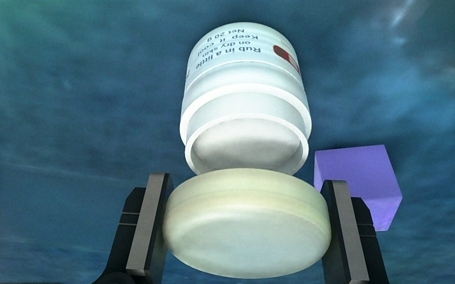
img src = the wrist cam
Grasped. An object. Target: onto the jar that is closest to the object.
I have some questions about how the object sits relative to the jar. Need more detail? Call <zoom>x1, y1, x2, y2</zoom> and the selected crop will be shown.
<zoom>120, 14, 390, 284</zoom>
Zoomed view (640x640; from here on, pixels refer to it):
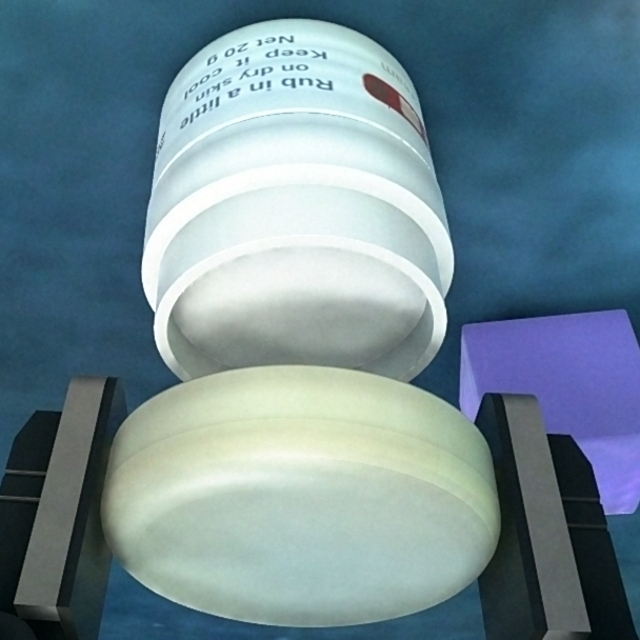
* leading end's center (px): [299, 473]
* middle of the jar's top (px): [299, 336]
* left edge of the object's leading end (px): [114, 471]
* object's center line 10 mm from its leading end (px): [297, 537]
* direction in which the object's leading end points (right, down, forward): [0.05, -0.76, 0.64]
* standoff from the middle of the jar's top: 18.0 mm

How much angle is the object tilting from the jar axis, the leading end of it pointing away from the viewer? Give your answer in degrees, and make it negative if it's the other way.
+1

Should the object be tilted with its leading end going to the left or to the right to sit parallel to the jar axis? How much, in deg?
left, 3 degrees

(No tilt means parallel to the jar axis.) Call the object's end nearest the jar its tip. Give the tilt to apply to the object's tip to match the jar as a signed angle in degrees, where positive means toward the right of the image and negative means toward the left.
-3°

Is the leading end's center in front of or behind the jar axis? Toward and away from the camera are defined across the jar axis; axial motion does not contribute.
behind

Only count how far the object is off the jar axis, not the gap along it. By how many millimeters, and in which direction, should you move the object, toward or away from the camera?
9.4 mm toward the camera
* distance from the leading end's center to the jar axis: 9.5 mm
